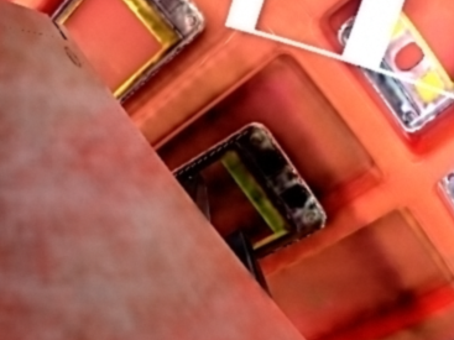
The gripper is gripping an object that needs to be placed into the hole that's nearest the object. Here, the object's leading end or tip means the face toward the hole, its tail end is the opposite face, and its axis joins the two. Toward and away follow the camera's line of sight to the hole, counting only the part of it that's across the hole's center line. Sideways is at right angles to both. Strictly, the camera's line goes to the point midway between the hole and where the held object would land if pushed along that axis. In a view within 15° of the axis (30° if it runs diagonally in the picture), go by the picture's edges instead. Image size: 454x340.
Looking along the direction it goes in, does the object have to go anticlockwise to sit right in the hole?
Yes
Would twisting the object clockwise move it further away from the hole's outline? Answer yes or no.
Yes
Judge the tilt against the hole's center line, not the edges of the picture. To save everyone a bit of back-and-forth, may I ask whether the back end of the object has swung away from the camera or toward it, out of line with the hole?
Toward
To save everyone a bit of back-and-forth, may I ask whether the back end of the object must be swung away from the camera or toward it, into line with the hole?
Away
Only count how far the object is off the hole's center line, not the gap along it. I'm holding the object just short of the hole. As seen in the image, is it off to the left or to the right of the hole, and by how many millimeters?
To the left, 1.0 mm
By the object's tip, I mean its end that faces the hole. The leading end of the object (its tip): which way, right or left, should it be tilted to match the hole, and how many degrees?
Right, 2°
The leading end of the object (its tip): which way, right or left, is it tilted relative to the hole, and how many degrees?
Left, 2°
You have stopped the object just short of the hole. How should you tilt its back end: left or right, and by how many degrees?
Left, 2°
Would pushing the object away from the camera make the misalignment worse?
Yes
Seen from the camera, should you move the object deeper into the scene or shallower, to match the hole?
Shallower
